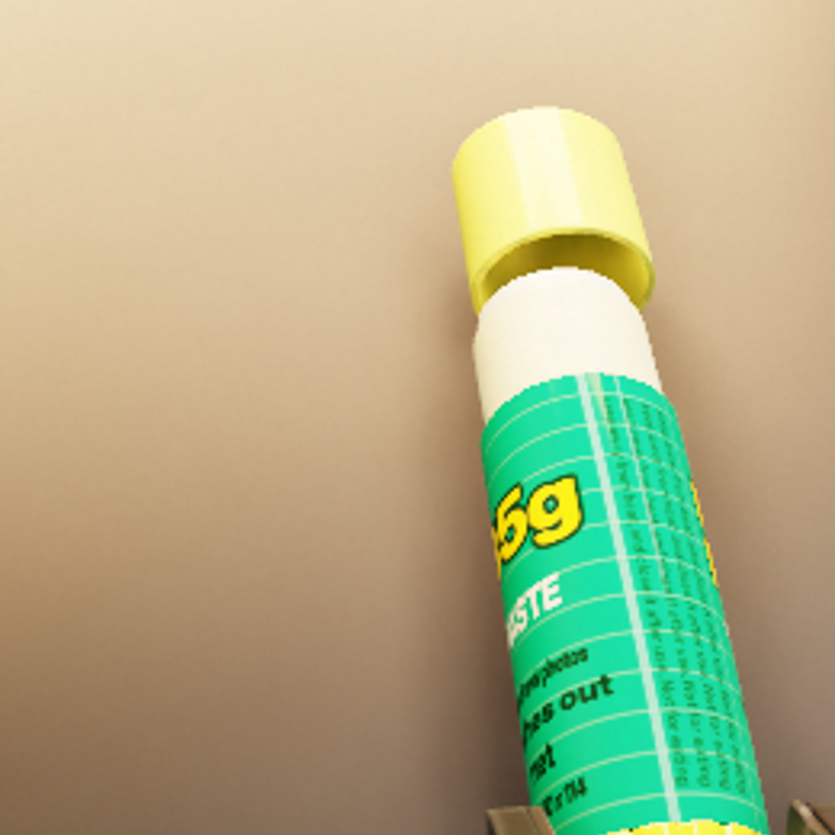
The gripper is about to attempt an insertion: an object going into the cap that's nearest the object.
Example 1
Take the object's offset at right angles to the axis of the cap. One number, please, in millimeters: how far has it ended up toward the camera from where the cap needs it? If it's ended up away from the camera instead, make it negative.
+2.9 mm

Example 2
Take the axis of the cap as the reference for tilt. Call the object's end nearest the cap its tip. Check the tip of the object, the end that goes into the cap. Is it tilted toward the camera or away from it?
Away from it

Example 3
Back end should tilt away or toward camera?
away

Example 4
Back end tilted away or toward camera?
toward

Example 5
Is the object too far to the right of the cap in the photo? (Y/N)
N

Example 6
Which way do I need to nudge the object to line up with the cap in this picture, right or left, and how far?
Right, 2.5 mm

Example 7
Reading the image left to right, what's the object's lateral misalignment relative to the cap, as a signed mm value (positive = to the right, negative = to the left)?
-2.5 mm
